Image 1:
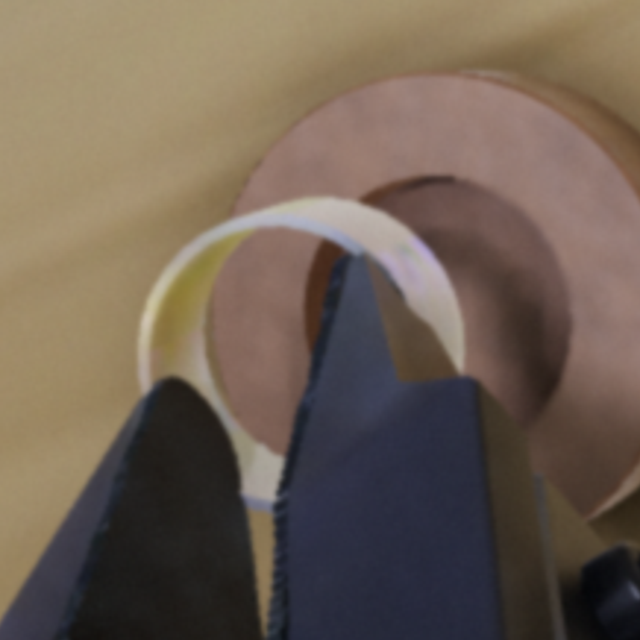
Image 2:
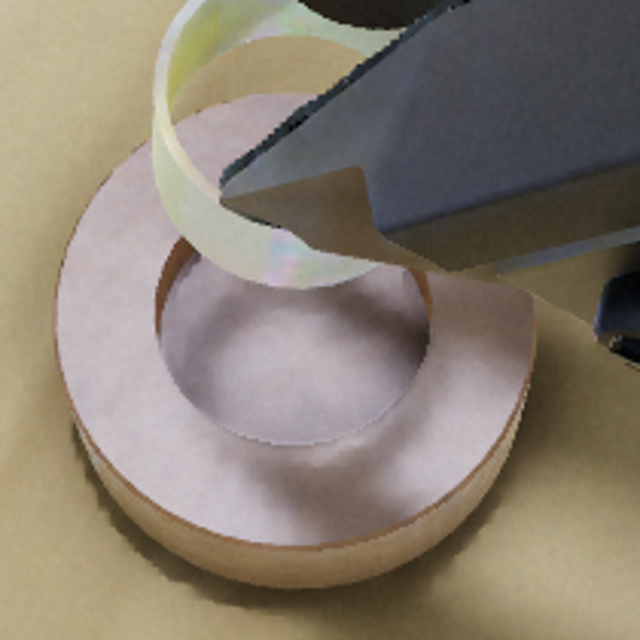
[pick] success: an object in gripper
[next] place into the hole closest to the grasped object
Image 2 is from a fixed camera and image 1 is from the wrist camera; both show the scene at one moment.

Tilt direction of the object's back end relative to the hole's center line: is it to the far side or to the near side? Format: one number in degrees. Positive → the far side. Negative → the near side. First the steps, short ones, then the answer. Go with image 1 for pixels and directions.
If it were straight, the object would be seen about 21° from end-on
It's seen about 19° from end-on
Its back end leans 21 - 19 = 2° to the near side, so its leading end points to the far side
Final answer: -2
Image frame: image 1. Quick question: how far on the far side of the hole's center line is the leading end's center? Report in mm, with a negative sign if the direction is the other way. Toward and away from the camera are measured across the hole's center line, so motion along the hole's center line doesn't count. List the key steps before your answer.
Image 1: leading end at [326, 339], hole at [434, 316]
Image 2: leading end at [294, 153], hole at [292, 310]
Let g be the gap along the axis, d the offset away from image 1's camera, and s the offset downward in image 1
s ≈ -0.3 mm
In image 1 it looks 7.7 mm out along the axis: 0.32 g + 0.95 d = 7.7
In image 2 it looks 10.7 mm out along the axis: 0.32 g - 0.76 d - 0.57 s = 10.7
Solving: g = 29.0 mm, d = -1.7 mm
Final answer: -1.7
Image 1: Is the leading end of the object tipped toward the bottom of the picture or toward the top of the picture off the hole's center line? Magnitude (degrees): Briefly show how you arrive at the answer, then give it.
Leading end at [326, 339]
10 mm back along its center line: [282, 361]
If it were straight, that would be at [273, 352]
The difference has a component of 10.9 px toward the bottom of the picture
At about 15.45 px/mm, that's 10.9 / 15.45 = 0.7 mm
Its back end leans asin(0.7 / 10) = 4° that way, so its leading end points toward the top of the picture
Final answer: up, 4°
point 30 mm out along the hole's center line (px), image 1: [299, 351]
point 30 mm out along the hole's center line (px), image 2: [284, 169]
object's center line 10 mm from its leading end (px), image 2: [304, 94]
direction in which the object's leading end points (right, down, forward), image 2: [0.01, 0.38, 0.93]
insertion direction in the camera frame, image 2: [0.09, 0.38, 0.92]
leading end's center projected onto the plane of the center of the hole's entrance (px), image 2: [300, 291]
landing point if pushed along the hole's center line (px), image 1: [453, 306]
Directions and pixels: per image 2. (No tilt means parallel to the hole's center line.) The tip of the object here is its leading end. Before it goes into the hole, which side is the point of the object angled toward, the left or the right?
It's angled toward the left.
